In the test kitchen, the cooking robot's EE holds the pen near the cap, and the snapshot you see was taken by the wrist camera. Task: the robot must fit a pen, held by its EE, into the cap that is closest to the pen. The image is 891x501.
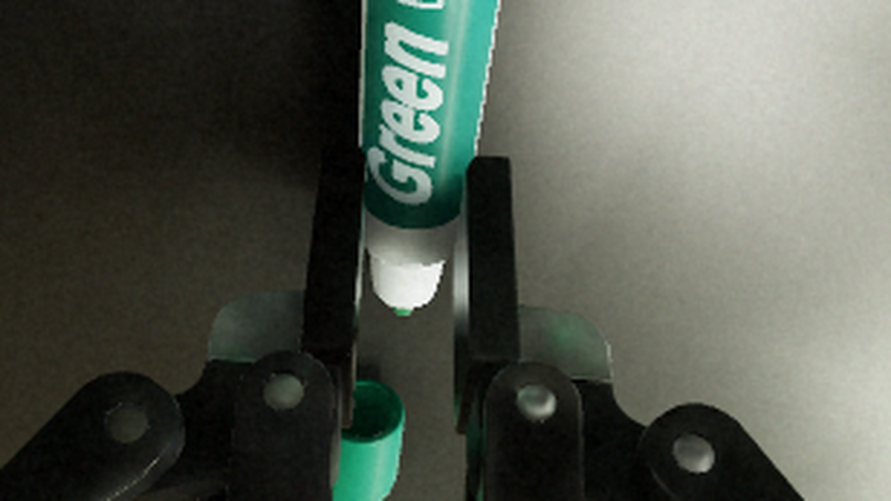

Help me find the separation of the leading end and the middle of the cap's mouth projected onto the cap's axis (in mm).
27 mm
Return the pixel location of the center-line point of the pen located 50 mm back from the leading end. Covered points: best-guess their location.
x=421, y=92
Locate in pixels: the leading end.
x=402, y=309
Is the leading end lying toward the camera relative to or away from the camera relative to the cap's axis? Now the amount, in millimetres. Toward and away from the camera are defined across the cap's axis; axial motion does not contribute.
away, 3 mm
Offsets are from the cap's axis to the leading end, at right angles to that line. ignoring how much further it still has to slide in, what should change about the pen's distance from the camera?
make it closer
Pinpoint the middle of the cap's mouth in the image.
x=362, y=409
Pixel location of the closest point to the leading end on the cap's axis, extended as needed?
x=369, y=319
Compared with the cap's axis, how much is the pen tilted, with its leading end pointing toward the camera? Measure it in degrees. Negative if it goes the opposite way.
-4
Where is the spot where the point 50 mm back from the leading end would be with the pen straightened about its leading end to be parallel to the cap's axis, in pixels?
x=427, y=79
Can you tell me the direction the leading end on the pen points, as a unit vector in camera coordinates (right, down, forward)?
[-0.05, 0.67, 0.74]
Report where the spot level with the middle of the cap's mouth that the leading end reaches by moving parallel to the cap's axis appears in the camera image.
x=392, y=399
